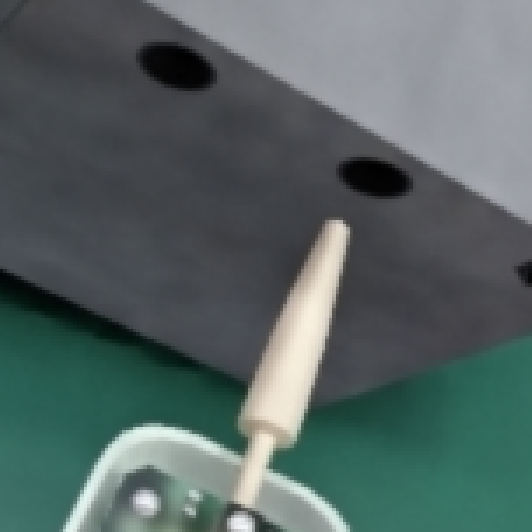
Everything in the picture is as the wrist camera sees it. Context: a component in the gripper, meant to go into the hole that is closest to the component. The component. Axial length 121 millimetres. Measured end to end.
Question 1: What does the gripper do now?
Swing the component's rear end 4 deg right and 5 deg away from the camera, pivoting on its leading end. Move the component 3 mm right and 6 mm away from the camera. Then push it straight in.
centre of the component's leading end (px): (337, 227)
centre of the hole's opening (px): (375, 178)
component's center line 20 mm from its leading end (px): (279, 395)
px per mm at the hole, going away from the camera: 4.5
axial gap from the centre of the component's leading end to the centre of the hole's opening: 9 mm
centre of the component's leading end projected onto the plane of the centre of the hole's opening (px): (358, 146)
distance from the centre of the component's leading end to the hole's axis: 6 mm
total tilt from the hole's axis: 6 deg
